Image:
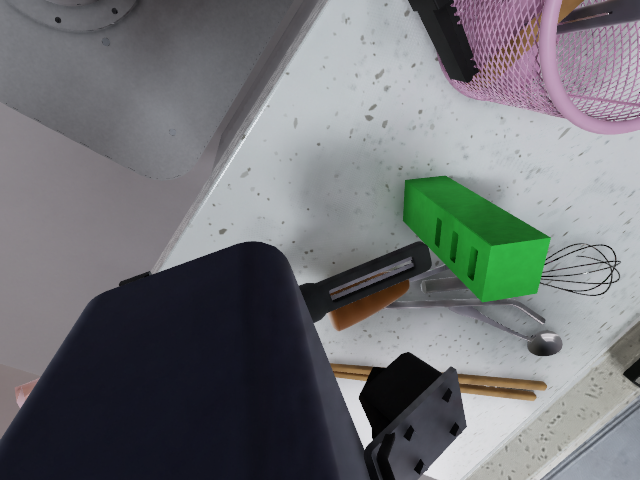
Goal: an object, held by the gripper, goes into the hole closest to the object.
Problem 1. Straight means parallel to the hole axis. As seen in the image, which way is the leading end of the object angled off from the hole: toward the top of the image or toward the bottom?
top
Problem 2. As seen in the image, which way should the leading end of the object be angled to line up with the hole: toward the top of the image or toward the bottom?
bottom
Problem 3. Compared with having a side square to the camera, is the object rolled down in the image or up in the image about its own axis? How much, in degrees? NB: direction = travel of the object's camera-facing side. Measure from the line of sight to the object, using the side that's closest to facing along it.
33° down
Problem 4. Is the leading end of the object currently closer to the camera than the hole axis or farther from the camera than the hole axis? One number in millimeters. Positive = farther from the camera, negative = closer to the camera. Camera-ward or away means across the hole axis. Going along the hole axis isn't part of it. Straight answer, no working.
-3.2
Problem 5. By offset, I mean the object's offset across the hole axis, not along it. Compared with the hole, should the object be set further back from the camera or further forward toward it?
Further back
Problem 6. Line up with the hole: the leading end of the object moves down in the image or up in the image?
Up
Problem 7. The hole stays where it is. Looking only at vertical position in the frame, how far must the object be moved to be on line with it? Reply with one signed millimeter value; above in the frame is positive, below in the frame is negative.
+1.6 mm
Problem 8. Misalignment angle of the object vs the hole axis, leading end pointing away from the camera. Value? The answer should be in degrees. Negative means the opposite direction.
-4
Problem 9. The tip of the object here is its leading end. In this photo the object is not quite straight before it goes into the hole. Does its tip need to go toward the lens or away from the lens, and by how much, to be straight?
Away from the lens, 4°
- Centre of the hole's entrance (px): x=453, y=246
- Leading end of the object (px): x=428, y=253
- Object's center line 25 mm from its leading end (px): x=382, y=272
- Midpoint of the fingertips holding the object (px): x=270, y=315
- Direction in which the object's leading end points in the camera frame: [0.93, -0.37, 0.08]
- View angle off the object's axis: 71°
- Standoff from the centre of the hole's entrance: 15.4 mm
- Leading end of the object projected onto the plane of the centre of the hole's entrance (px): x=457, y=249
